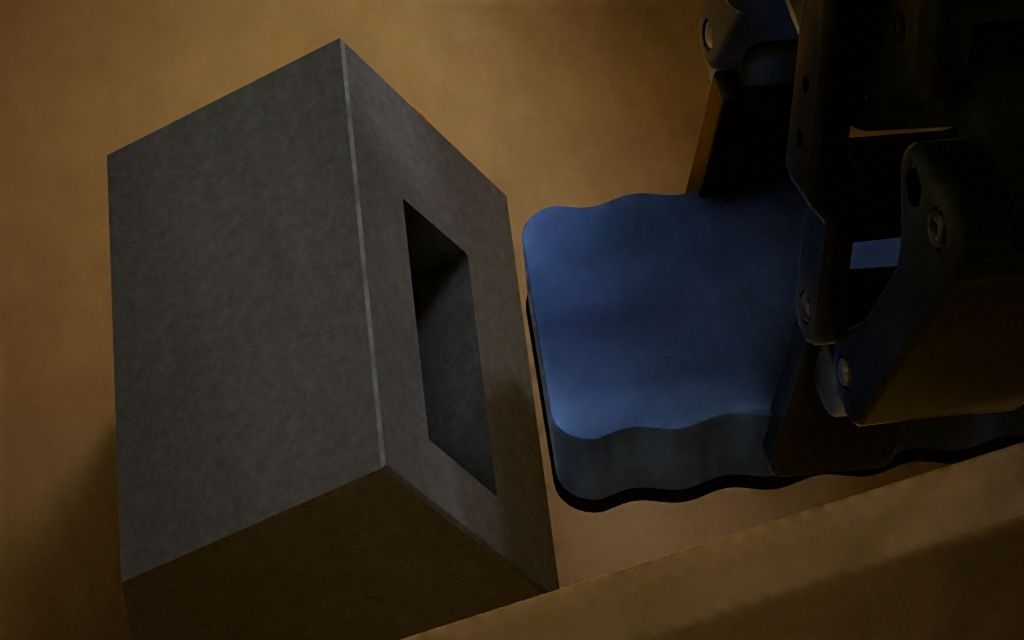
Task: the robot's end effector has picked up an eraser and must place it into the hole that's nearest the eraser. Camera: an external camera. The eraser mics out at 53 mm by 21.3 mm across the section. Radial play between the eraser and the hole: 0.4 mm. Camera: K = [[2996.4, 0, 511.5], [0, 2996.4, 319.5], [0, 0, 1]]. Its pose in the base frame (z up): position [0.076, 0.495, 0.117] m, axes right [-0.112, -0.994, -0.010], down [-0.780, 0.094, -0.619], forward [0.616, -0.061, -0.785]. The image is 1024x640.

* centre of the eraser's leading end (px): x=536, y=361

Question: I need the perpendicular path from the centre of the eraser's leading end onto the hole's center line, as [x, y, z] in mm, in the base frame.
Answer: [8.8, 1.7, 3.2]
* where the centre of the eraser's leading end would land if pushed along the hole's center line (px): x=464, y=393

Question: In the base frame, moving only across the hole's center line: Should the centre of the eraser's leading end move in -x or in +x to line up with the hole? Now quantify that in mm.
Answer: +x, 9 mm

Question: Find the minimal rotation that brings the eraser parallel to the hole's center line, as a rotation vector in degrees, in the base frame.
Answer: [-28, 0, -2]
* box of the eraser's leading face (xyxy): [515, 221, 557, 505]

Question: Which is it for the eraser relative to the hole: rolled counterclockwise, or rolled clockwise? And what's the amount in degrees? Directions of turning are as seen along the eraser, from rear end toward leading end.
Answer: clockwise, 1°

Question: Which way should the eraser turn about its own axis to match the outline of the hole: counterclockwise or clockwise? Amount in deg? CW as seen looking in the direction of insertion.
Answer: counterclockwise, 1°

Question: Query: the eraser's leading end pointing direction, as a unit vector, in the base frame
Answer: [-0.01, 1.00, -0.06]
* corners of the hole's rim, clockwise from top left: x=402, y=195, x=467, y=254, x=497, y=497, x=429, y=442
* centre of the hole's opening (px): x=449, y=344
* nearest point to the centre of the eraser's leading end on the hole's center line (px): x=520, y=311

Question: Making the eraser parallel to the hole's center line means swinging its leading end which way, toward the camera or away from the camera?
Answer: away
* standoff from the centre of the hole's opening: 15 mm
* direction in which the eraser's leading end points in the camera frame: [-0.99, 0.14, -0.02]

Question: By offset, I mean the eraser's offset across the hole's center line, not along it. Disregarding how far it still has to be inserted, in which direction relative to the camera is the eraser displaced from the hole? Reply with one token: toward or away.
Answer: toward

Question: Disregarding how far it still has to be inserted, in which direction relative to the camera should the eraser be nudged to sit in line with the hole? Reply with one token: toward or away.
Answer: away

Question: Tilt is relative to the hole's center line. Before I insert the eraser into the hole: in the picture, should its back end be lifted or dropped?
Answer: Lifted

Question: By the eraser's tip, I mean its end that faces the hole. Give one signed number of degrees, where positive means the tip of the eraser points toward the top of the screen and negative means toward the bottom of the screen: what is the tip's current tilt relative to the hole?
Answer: 16
